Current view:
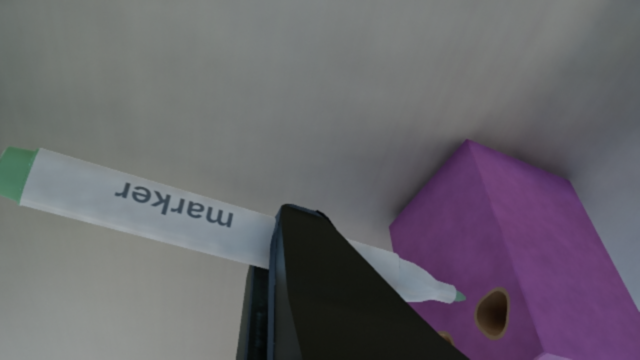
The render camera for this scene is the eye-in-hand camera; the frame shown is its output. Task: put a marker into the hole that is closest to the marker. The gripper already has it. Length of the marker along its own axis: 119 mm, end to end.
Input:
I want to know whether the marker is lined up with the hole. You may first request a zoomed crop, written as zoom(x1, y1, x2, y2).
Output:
zoom(360, 100, 620, 360)
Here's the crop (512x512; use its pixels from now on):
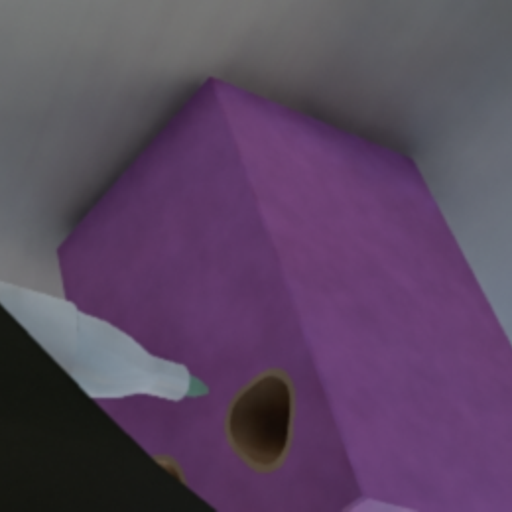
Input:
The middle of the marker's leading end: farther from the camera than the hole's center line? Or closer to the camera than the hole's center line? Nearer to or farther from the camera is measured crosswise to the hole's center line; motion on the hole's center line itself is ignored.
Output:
closer
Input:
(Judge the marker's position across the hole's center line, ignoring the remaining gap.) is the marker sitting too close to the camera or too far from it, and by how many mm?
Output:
too close to the camera, 3.7 mm
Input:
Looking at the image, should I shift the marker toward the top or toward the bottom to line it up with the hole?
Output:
Shift it toward the bottom of the image.
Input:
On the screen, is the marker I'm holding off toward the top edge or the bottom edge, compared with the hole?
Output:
top
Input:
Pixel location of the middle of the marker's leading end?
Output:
(206, 390)
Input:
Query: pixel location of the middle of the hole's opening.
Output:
(261, 419)
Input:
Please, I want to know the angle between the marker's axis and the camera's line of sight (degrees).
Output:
52
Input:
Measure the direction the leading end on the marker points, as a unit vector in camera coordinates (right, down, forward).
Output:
[0.89, 0.30, 0.35]
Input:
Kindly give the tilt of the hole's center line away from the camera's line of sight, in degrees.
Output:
49
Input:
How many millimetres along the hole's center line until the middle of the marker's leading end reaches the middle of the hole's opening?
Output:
13.7 mm
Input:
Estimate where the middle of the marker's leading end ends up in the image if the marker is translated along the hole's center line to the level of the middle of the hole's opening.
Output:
(281, 411)
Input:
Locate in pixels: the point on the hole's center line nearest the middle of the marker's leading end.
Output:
(187, 399)
